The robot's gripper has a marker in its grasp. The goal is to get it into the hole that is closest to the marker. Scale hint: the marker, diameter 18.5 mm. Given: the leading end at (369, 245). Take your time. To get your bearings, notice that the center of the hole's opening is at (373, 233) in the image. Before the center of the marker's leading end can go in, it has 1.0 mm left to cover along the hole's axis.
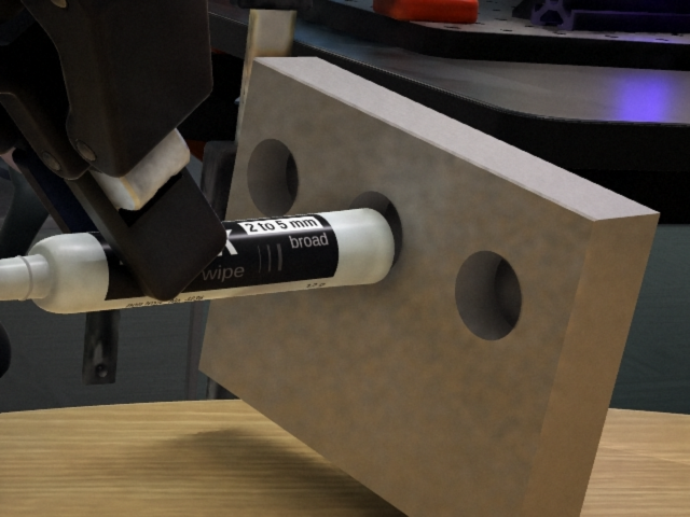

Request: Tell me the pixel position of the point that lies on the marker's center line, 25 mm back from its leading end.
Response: (290, 253)
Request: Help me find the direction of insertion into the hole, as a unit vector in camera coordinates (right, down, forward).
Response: [0.74, -0.08, 0.67]
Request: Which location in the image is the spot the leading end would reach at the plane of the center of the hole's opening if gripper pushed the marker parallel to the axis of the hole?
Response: (372, 245)
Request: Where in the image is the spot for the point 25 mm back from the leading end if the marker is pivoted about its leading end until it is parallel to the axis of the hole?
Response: (291, 254)
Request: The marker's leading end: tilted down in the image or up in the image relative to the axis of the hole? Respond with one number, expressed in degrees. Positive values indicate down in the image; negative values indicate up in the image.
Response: 1
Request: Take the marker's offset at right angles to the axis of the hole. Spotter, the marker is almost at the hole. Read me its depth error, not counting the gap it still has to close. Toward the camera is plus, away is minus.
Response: -0.6 mm
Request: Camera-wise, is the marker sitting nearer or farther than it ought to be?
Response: farther
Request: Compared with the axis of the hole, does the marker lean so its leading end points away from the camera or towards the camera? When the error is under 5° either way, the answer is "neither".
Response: neither
